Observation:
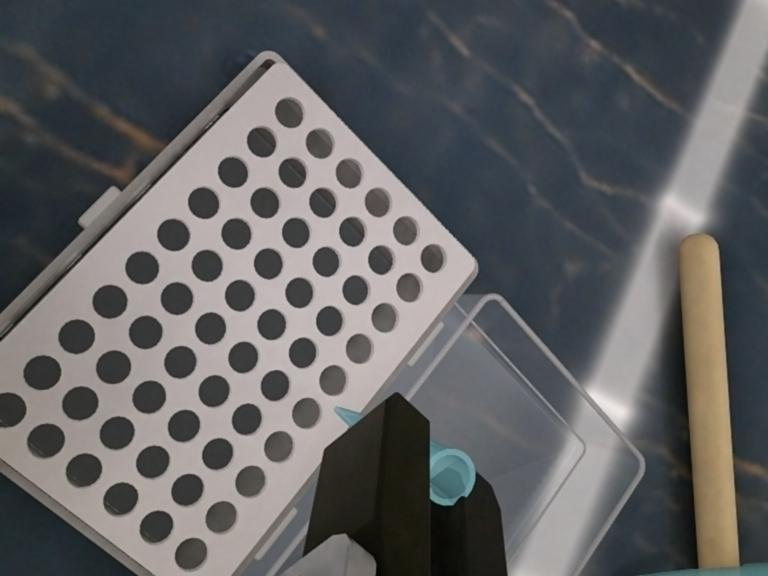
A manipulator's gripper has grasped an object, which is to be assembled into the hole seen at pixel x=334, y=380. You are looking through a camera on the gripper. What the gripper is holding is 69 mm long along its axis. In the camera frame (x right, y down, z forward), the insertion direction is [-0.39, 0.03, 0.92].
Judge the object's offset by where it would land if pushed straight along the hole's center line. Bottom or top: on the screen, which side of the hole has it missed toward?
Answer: bottom
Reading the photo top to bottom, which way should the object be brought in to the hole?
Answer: Toward the top
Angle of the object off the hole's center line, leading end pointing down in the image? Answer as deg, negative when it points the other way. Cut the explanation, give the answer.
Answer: -3.8
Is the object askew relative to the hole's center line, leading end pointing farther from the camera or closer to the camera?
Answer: farther
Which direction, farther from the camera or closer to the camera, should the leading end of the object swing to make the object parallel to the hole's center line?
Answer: closer
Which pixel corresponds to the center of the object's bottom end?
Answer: (336, 409)
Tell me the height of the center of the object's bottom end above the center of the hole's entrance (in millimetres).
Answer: 4.8 mm
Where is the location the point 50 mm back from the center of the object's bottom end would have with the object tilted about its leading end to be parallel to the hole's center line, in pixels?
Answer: (426, 437)
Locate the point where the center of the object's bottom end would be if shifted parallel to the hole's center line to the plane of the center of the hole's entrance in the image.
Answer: (330, 407)
